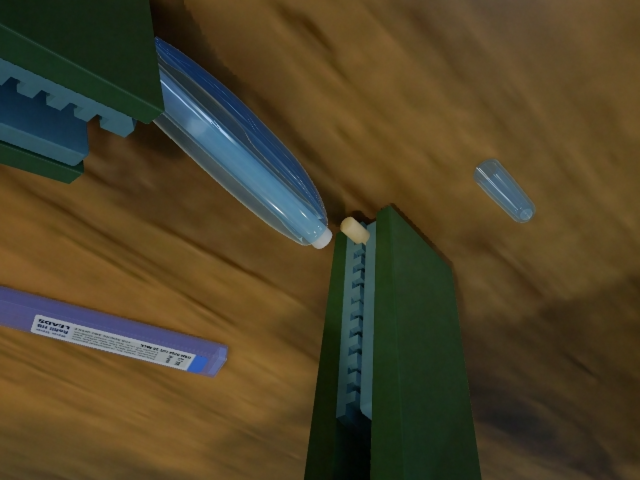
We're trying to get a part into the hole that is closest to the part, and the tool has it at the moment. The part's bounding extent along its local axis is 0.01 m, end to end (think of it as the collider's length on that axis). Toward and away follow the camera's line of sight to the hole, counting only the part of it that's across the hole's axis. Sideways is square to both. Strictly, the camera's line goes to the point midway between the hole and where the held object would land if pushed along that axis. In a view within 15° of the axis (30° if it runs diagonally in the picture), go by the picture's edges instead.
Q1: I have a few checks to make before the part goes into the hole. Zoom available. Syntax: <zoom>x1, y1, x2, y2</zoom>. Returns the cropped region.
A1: <zoom>270, 150, 400, 280</zoom>
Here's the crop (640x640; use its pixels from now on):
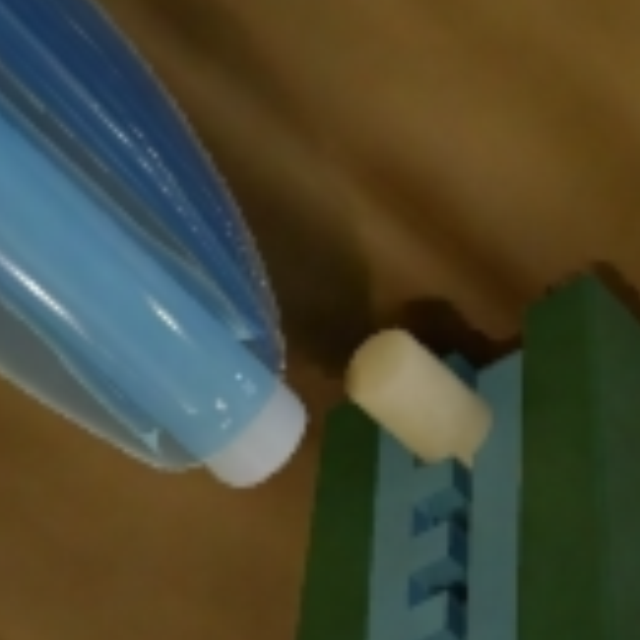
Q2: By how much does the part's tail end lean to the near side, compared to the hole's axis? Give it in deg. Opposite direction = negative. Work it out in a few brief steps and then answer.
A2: Leading end at x=374, y=361
10 mm back along its center line: x=519, y=486
If it were straight, that would be at x=521, y=502
The difference has a component of 11.7 px to the far side
At about 13.02 px/mm, that's 11.7 / 13.02 = 0.9 mm
Its tail end leans asin(0.9 / 10) = 5° that way, so its leading end points to the near side
Final answer: -5
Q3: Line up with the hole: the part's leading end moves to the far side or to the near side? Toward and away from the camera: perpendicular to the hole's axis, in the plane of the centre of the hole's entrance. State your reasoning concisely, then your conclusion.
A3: Leading end at x=374, y=361, hole at x=264, y=443
Gap along the axis ≈ 5.7 mm
Pushed straight in, it lands at x=285, y=277
Its miss has a component of 98.1 px to the far side
Scale that way ≈ 12.41 px/mm
Offset = 98.1 / 12.41 = 7.9 mm
Final answer: Near side
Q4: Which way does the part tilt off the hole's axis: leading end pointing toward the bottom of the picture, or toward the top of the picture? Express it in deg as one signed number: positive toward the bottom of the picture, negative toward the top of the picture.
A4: +2
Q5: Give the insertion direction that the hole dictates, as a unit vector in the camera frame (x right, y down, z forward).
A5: [-0.64, -0.58, -0.50]
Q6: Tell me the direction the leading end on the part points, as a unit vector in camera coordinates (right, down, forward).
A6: [-0.64, -0.52, -0.57]
